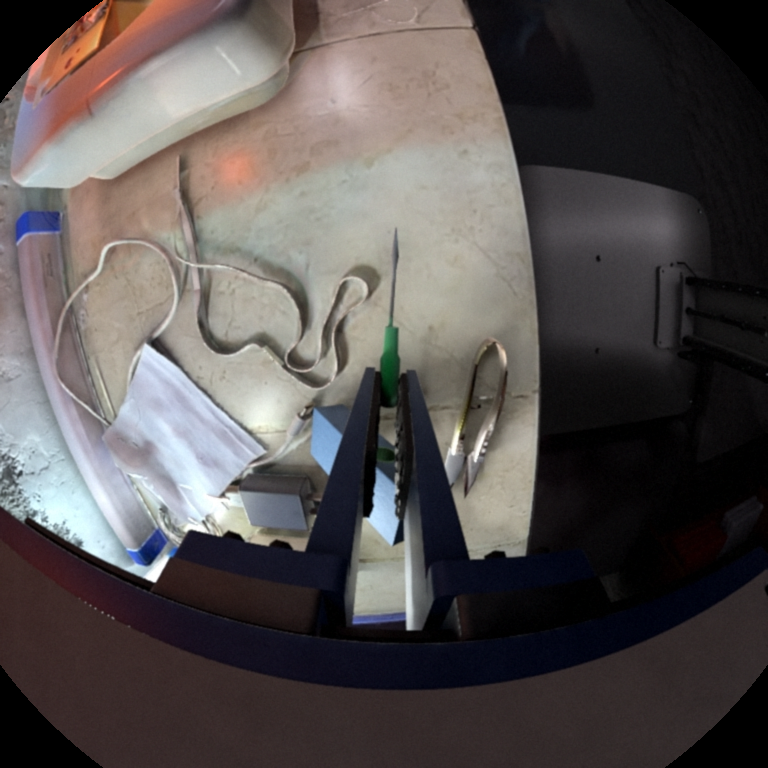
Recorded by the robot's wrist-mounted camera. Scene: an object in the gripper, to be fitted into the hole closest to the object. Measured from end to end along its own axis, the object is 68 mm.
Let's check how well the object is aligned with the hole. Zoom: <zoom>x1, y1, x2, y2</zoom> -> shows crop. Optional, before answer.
<zoom>310, 300, 510, 500</zoom>
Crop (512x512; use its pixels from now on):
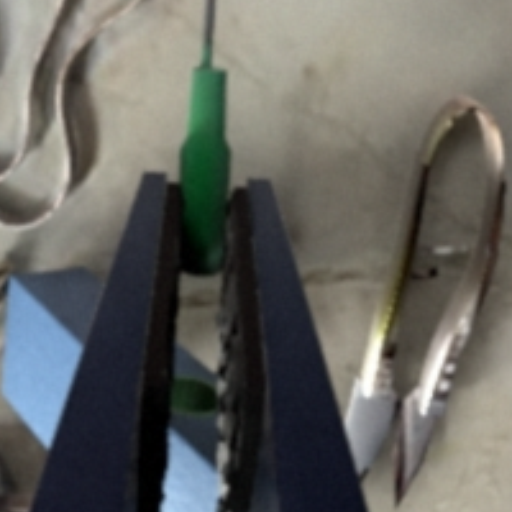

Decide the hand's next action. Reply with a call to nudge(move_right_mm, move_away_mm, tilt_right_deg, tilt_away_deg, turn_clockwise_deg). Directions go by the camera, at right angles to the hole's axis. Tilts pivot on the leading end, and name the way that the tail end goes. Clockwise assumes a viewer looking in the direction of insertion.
nudge(2.1, 5.8, 7, -1, 0)

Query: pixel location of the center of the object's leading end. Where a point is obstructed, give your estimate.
(199, 270)

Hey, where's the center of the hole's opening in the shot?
(190, 395)

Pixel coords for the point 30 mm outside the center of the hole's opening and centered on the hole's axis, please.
(219, 236)

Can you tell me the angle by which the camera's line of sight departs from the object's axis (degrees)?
68°

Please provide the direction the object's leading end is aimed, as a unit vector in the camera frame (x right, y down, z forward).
[-0.04, 0.95, 0.31]

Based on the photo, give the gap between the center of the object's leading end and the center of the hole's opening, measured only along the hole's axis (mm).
26.0 mm

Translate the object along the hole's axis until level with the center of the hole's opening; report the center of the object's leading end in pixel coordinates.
(174, 410)
